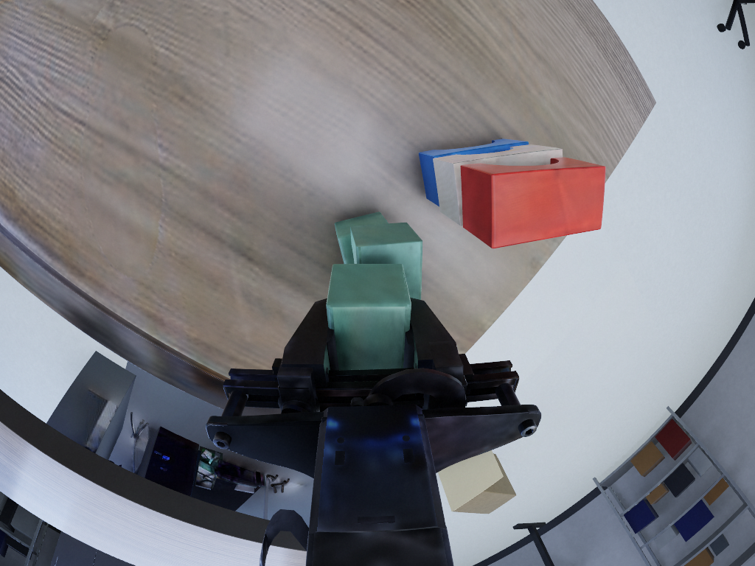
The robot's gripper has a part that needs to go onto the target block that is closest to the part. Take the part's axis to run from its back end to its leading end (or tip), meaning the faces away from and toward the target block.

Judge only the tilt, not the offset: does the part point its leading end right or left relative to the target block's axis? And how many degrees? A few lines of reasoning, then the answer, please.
Leading end at [368, 321]
20 mm back along its center line: [370, 351]
If it were straight, that would be at [375, 348]
The difference has a component of 6.4 px left
At about 2.46 px/mm, that's 6.4 / 2.46 = 2.6 mm
Its back end leans asin(2.6 / 20) = 7° that way, so its leading end points right
=> Right, 7°

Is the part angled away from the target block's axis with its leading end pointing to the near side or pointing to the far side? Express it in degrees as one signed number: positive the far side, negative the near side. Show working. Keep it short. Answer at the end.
If it were straight, the part would be seen about 34° from end-on
It's seen about 38° from end-on
Its back end leans 38 - 34 = 4° to the far side, so its leading end points to the near side
=> -4
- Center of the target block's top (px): [390, 303]
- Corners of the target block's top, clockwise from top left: [356, 246], [423, 241], [418, 349], [362, 356]
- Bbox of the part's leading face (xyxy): [332, 261, 403, 369]
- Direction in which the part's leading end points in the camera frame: [-0.06, -0.52, 0.85]
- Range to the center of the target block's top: 15.6 cm
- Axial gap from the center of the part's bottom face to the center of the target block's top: 6.7 mm
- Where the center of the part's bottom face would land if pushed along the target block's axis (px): [366, 314]
